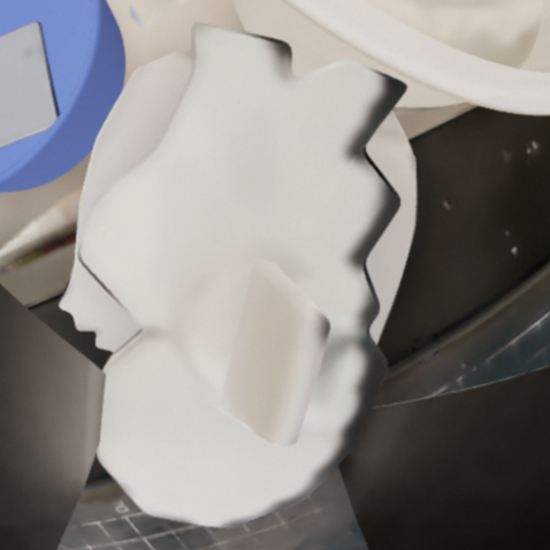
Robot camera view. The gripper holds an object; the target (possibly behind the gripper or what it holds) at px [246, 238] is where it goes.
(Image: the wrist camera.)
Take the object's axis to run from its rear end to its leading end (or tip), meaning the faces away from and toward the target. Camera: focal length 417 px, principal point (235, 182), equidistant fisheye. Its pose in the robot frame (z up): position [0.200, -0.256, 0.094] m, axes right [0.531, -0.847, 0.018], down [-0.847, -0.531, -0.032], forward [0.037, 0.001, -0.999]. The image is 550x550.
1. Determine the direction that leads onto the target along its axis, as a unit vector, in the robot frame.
[0.00, 0.00, -1.00]
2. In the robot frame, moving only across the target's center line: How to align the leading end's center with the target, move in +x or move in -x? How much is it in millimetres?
+x, 9.2 mm
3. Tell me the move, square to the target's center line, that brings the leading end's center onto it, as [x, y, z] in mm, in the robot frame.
[9.2, 2.9, 0.0]
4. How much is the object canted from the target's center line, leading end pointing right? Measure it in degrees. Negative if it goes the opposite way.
-1
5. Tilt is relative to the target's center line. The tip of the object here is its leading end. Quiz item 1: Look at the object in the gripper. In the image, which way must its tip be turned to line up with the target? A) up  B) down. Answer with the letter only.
B
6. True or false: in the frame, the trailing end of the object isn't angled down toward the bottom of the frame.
False
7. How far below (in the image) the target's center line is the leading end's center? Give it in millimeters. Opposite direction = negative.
9.4
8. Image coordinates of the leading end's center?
(239, 320)
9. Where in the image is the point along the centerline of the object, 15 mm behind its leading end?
(245, 368)
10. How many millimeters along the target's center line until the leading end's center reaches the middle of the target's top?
Unclear from nearly end-on: roughly 24 to 35 mm. A look from the side would help.
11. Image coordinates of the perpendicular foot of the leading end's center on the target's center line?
(256, 259)
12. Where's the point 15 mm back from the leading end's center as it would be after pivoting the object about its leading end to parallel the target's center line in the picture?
(243, 357)
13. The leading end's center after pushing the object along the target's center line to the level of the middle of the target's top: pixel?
(235, 280)
